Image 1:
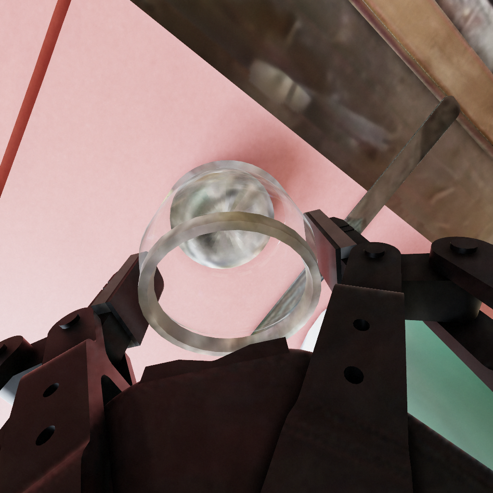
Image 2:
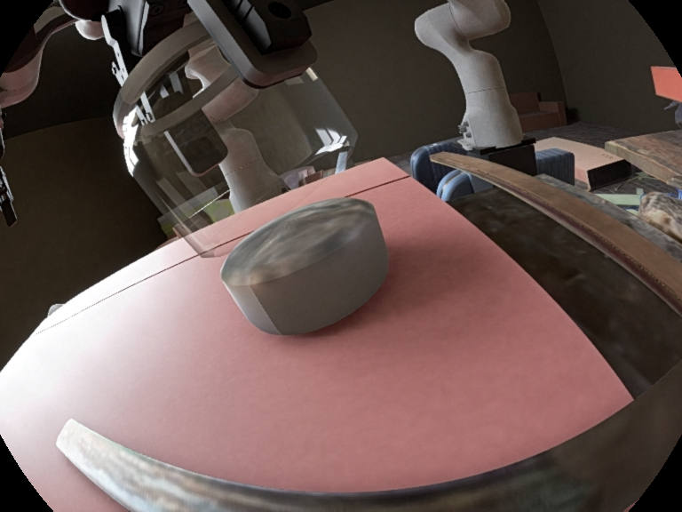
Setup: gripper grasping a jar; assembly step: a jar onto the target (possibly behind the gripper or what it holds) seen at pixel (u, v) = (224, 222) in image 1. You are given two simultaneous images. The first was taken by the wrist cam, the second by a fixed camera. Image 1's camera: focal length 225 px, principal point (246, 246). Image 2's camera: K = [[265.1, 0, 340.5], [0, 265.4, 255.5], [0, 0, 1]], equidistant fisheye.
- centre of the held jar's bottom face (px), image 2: (279, 195)
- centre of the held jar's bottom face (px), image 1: (229, 225)
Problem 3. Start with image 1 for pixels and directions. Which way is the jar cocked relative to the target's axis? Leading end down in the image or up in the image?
up
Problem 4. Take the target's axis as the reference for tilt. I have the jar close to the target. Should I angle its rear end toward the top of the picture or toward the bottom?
Top
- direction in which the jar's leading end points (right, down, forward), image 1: [-0.09, -0.52, 0.85]
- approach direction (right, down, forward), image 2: [0.34, 0.84, 0.43]
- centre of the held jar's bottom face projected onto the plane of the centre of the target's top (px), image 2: (291, 222)
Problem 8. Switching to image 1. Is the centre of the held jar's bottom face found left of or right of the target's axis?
right
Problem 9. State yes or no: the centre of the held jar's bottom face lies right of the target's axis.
yes
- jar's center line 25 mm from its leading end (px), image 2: (240, 145)
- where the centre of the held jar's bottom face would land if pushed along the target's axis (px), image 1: (227, 221)
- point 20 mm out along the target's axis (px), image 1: (226, 230)
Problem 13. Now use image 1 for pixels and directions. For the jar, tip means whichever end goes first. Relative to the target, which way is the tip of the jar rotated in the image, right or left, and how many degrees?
Right, 3 degrees
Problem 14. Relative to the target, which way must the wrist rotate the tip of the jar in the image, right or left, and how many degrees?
Left, 3 degrees
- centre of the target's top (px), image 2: (288, 222)
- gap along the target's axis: 11.9 mm
